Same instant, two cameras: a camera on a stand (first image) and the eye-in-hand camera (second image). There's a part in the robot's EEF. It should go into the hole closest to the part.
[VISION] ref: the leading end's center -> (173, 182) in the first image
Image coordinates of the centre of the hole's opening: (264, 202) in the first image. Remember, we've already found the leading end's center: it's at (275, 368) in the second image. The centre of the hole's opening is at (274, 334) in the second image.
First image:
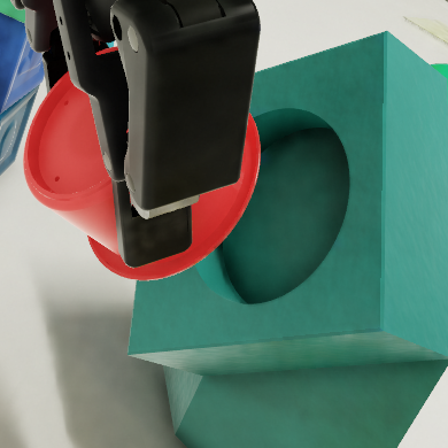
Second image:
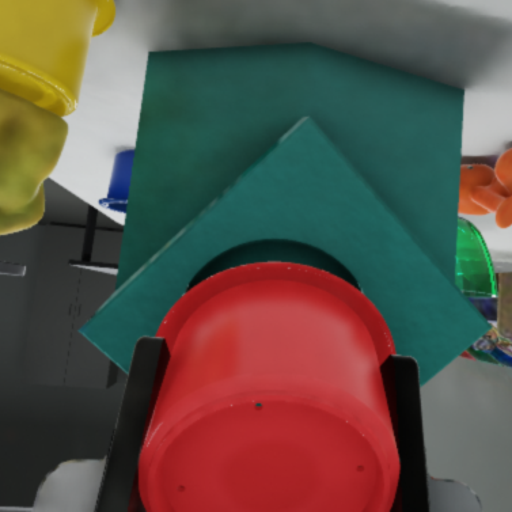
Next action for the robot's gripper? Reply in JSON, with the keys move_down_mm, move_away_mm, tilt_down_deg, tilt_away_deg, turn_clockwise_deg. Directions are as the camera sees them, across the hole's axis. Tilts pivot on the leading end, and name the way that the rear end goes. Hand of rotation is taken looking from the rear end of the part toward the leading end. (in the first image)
{"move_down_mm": -7.4, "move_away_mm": -2.1, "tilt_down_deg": 8, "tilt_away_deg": 3, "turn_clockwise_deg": 0}
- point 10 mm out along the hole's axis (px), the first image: (246, 194)
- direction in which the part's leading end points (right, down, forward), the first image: [0.53, 0.48, 0.70]
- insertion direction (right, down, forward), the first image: [0.63, 0.37, 0.68]
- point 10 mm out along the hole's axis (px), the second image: (274, 346)
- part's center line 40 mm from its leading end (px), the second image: (271, 478)
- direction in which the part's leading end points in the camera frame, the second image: [-0.05, -0.37, 0.93]
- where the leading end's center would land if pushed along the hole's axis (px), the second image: (275, 315)
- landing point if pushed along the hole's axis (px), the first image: (251, 219)
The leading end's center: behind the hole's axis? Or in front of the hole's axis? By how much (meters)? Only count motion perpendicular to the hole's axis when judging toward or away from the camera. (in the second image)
in front, 0.0077 m
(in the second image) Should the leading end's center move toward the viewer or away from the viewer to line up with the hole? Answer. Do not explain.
away
